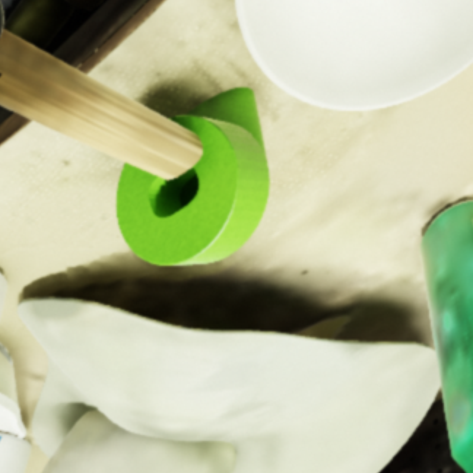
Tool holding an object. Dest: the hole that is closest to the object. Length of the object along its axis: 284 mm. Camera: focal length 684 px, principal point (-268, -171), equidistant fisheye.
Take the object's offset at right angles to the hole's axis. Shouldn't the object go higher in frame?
No
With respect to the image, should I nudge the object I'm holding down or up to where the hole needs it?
down
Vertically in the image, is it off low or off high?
High
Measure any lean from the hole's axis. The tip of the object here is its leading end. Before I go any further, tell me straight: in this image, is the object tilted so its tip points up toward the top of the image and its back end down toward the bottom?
No
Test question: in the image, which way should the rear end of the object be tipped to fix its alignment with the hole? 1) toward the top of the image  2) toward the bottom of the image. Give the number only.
2
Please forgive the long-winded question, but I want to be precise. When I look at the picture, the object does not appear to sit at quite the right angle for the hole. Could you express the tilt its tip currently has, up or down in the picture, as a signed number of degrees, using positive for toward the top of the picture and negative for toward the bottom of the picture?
-9°
